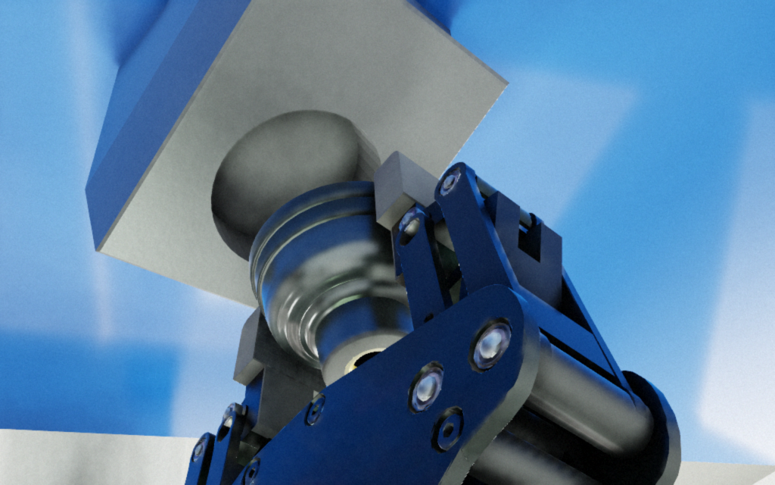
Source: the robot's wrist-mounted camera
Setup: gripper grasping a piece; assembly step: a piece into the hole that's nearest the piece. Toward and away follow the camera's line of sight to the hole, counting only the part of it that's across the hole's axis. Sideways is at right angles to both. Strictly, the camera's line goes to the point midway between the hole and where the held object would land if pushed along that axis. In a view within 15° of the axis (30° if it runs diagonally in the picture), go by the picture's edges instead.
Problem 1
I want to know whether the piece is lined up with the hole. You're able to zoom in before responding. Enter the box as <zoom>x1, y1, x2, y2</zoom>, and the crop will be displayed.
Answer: <zoom>150, 0, 580, 430</zoom>
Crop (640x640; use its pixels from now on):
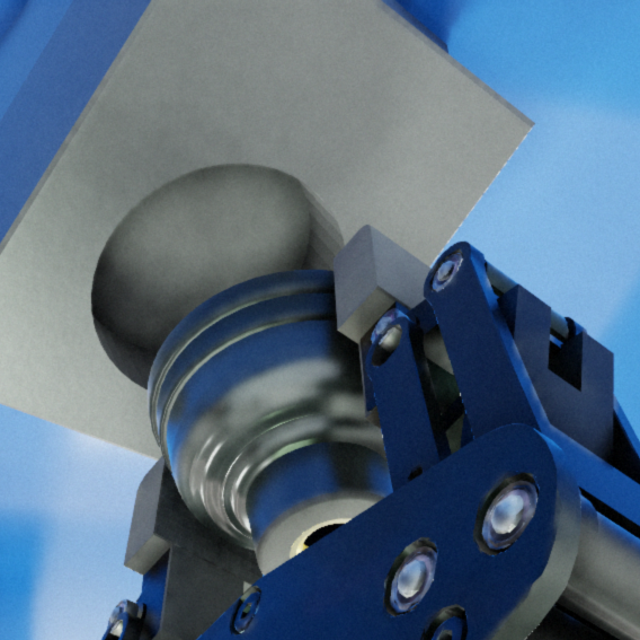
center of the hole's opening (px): (224, 289)
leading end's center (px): (291, 382)
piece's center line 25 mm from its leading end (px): (324, 511)
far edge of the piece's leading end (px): (347, 463)
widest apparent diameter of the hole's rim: 266 px
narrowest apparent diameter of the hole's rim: 224 px
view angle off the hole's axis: 33 degrees
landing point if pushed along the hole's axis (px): (225, 285)
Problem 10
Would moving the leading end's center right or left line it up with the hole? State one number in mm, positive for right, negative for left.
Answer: -0.5
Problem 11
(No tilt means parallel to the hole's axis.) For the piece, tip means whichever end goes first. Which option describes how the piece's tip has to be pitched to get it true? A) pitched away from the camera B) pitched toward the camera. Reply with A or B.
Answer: A
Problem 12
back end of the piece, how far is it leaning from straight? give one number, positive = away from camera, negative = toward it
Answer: +2°
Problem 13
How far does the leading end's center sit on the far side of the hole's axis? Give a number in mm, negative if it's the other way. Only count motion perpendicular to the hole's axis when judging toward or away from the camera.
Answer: -0.6
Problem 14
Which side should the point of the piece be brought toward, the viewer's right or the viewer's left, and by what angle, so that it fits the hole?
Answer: The viewer's left, 13°
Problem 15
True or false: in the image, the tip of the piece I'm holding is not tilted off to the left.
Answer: True
